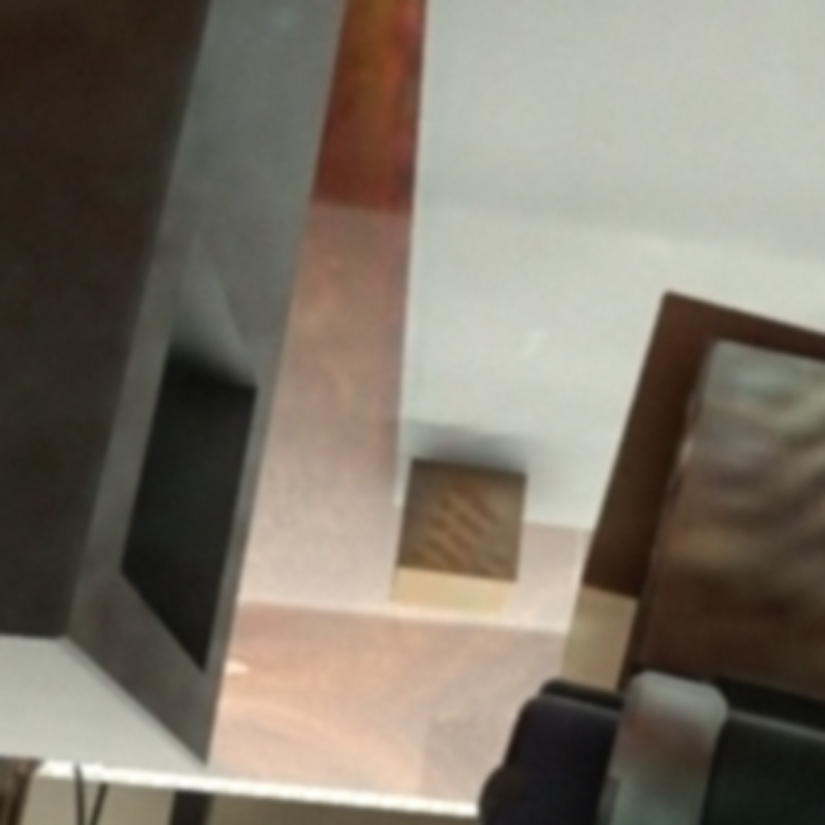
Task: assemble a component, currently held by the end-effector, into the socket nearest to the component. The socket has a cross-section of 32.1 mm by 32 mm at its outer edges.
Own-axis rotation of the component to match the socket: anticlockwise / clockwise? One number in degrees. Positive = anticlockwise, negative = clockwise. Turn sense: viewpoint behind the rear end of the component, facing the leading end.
4.0

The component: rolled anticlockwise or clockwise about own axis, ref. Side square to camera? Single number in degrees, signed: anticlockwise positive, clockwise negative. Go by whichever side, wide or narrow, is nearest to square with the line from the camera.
-26.4

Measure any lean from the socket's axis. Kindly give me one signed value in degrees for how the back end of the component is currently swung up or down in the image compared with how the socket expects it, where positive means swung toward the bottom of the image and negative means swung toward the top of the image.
+10.3°

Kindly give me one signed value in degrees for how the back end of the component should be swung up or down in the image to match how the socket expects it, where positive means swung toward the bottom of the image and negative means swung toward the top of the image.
-10.3°

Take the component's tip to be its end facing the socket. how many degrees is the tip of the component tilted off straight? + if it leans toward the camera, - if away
-3.9°

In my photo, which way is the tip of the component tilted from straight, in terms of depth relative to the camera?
Away from the camera

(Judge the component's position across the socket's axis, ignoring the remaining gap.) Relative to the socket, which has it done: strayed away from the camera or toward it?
away

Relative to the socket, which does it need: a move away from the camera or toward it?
toward

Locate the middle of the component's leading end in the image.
(606, 501)

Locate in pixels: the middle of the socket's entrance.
(200, 463)

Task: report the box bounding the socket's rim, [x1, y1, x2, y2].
[119, 218, 258, 675]

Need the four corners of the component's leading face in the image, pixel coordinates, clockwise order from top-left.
(664, 286), (627, 443), (554, 694), (578, 581)

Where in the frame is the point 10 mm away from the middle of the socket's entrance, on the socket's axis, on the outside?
(308, 473)

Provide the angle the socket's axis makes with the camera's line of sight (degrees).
75.3°

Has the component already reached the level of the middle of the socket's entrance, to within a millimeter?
no

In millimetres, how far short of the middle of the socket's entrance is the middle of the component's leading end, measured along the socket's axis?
37.9 mm

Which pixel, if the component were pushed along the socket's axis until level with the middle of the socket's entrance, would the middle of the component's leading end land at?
(205, 465)

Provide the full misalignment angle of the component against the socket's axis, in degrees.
11.0°

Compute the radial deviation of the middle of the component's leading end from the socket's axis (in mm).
1.7 mm
